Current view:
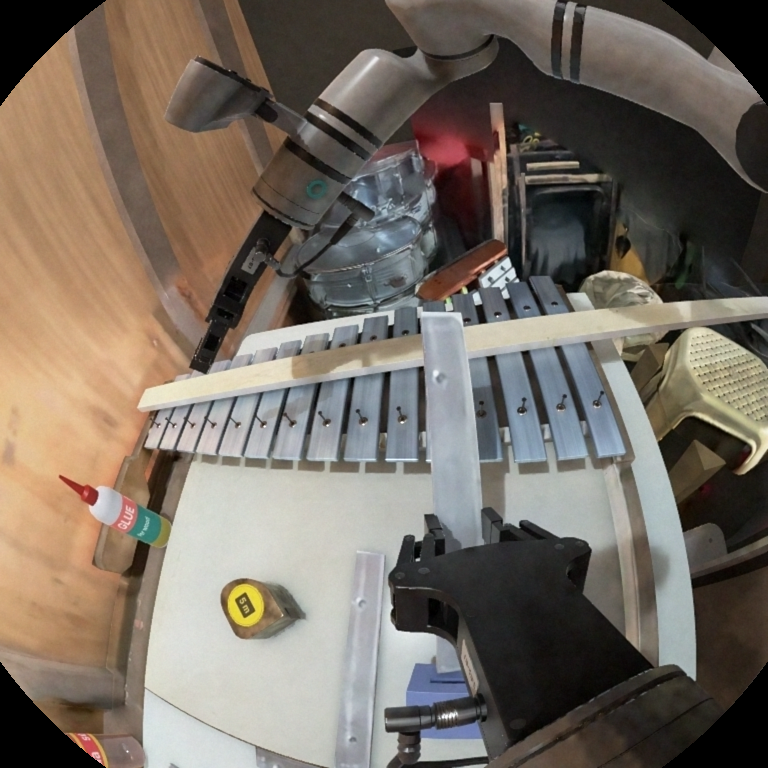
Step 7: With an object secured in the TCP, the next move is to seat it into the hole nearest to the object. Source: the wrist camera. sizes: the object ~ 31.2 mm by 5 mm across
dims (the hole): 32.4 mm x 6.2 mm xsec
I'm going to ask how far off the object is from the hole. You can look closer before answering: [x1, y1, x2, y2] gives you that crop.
[400, 630, 510, 740]
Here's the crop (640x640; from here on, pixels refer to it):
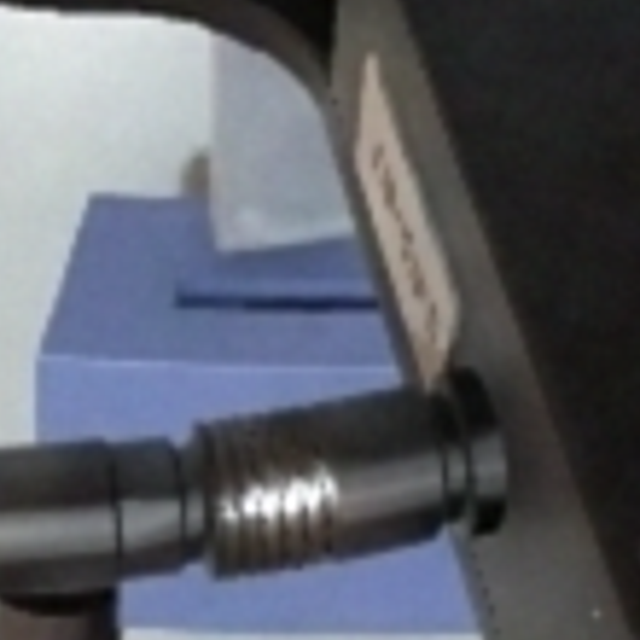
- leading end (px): [351, 230]
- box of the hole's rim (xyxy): [170, 278, 464, 309]
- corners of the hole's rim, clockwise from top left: [177, 278], [464, 278], [464, 309], [170, 309]
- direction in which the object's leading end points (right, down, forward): [0.05, 0.97, -0.24]
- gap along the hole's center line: 0.45 cm
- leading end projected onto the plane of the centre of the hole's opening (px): [349, 258]
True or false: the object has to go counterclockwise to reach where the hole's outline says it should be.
False.
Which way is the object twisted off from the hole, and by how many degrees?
Counterclockwise, 16°
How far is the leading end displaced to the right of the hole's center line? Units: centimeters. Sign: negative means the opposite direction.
0.32
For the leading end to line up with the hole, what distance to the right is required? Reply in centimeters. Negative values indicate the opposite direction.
-0.32
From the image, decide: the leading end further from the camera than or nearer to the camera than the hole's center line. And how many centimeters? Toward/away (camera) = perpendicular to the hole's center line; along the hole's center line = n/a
further, 0.79 cm
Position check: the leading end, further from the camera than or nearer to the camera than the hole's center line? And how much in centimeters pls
further, 0.79 cm
